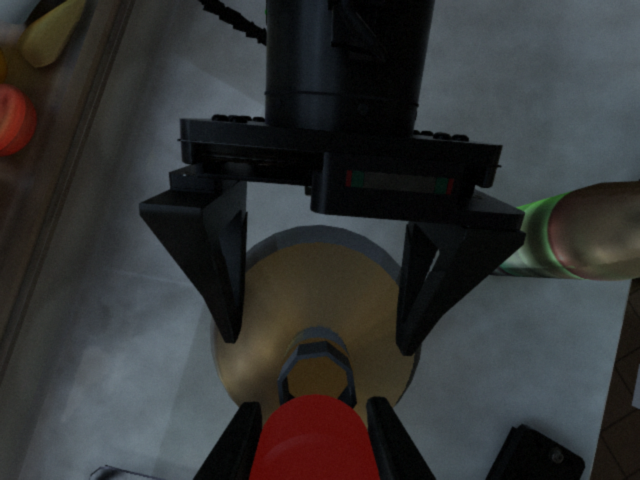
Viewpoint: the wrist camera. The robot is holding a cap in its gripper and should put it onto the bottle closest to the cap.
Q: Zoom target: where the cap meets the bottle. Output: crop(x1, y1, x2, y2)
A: crop(200, 250, 430, 480)
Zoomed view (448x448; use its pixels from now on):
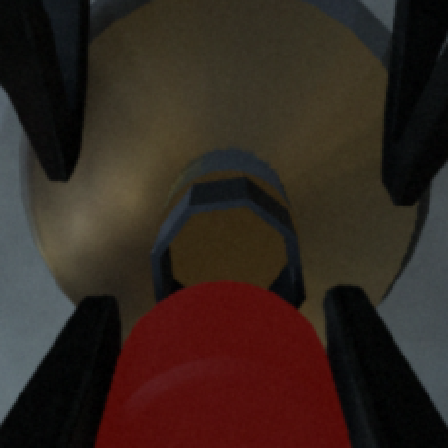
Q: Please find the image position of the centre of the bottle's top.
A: (228, 277)
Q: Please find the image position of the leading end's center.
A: (222, 382)
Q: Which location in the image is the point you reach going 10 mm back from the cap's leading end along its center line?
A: (223, 429)
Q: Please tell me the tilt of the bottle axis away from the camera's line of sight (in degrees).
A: 20°
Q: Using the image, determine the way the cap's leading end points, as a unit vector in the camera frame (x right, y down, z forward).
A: [-0.02, -0.01, 1.00]
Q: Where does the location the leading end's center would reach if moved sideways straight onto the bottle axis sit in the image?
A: (228, 305)
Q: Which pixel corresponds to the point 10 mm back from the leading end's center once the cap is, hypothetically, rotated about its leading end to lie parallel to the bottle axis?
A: (222, 422)
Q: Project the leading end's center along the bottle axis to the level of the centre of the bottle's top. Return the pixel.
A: (223, 346)
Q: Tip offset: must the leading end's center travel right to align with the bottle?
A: Yes
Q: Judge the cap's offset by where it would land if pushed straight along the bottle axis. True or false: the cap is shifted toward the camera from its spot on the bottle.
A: False
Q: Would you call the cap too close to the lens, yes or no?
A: No
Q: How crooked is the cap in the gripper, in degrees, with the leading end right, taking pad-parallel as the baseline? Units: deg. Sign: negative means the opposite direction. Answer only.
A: 0
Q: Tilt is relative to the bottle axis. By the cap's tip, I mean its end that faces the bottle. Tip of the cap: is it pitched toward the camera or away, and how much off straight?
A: Toward, 5°
